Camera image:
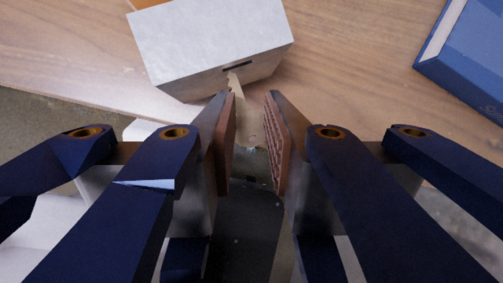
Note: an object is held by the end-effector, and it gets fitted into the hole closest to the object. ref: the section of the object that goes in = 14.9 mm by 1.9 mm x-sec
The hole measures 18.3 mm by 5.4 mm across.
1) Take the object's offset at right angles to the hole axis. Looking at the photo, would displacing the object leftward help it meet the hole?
No
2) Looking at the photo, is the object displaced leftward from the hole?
Yes
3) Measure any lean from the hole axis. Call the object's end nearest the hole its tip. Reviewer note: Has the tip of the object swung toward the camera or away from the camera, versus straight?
The tip has swung 10° away from the camera.
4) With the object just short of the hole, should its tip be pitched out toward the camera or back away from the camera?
Out toward the camera
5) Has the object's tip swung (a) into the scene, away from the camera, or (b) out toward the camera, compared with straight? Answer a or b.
a
